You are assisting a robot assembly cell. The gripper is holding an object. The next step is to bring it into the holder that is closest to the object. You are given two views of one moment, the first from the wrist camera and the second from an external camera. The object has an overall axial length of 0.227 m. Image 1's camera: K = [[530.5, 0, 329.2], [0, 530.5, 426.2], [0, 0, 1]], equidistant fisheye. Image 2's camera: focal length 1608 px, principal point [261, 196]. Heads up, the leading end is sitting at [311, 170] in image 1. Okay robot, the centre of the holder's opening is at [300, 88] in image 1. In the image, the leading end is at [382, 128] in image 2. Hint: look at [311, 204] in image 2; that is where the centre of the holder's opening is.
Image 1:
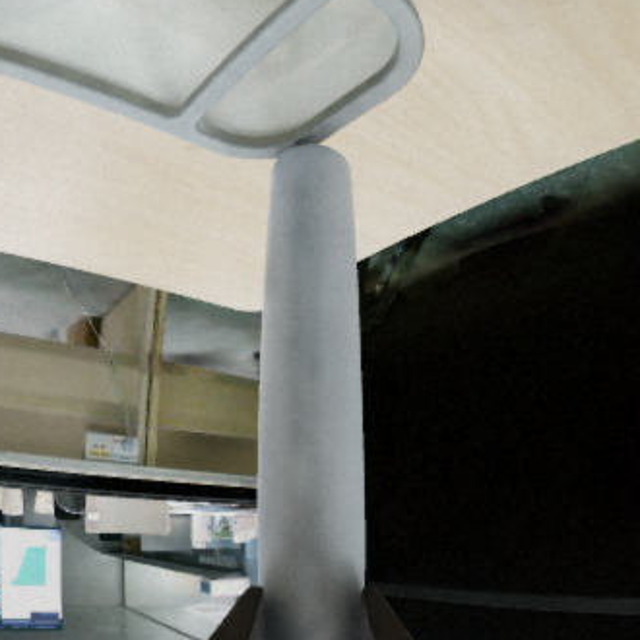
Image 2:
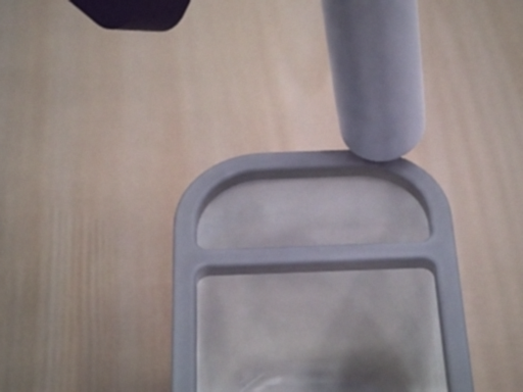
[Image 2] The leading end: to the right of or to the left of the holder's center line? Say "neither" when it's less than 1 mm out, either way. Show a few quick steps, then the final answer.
Leading end at [382, 128], holder at [311, 204]
Gap along the axis ≈ 5.0 mm
Pushed straight in, it lands at [382, 140]
Its miss has a component of 69.2 px to the right
Scale that way ≈ 3.51 px/mm
Offset = 69.2 / 3.51 = 19.7 mm
So: right

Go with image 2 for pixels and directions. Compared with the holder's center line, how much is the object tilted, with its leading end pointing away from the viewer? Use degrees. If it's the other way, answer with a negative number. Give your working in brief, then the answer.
Leading end at [382, 128]
30 mm back along its center line: [375, 63]
If it were straight, that would be at [385, 55]
The difference has a component of 7.1 px toward the viewer
At about 2.65 px/mm, that's 7.1 / 2.65 = 2.7 mm
Its back end leans asin(2.7 / 30) = 5° that way, so its leading end points away from the viewer
So: 5

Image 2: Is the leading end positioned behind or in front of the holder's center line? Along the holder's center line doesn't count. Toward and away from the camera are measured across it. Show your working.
Image 2: leading end at [382, 128], holder at [311, 204]
Image 1: leading end at [311, 170], holder at [300, 88]
Let g be the gap along the axis, d the offset away from image 2's camera, and s the offset to the right in image 2
s ≈ 19.7 mm
In image 2 it looks 21.5 mm out along the axis: 0.63 g + 0.78 d - 0.03 s = 21.5
In image 1 it looks 4.2 mm across the axis (right is positive): 0.73 d - 0.69 s = 4.2
Solving: g = 4.9 mm, d = 24.4 mm
So: behind
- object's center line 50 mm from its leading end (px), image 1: [310, 306]
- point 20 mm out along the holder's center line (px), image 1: [298, 141]
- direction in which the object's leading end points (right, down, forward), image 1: [-0.01, -0.95, 0.31]
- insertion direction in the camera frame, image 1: [-0.01, -0.98, 0.18]
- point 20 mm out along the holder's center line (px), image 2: [311, 158]
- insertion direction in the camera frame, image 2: [0.03, 0.63, 0.78]
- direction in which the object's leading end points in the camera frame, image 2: [0.13, 0.56, 0.82]
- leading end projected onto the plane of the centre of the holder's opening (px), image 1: [311, 158]

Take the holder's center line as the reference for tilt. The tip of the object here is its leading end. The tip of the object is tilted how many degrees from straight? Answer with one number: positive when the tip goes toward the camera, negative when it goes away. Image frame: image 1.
-7°
